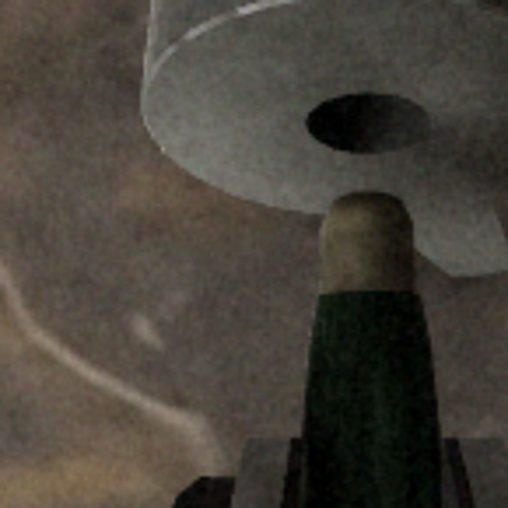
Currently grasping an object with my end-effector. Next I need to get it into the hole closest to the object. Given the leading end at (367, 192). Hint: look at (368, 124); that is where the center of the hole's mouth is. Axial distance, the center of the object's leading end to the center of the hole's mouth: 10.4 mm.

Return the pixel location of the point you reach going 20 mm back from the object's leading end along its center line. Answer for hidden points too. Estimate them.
(369, 359)

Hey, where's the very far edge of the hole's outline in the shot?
(369, 153)

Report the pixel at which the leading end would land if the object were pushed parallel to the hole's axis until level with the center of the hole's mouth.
(366, 117)

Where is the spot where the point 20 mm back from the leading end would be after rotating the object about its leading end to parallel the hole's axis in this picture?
(368, 351)

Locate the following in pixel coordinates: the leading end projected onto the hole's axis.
(369, 199)

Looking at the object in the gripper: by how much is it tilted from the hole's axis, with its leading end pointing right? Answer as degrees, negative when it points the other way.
-0.3

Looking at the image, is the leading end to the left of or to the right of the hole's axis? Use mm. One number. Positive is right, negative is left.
-0.3

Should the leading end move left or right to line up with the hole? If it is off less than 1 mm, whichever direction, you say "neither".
neither

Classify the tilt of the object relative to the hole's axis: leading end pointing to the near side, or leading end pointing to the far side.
near side

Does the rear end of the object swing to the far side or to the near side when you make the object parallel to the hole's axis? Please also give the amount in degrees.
near side, 14.8 deg

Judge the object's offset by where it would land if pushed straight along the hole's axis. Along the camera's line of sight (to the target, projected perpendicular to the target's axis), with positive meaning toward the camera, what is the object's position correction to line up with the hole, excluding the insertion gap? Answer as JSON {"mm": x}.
{"mm": -1.9}

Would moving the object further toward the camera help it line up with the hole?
No
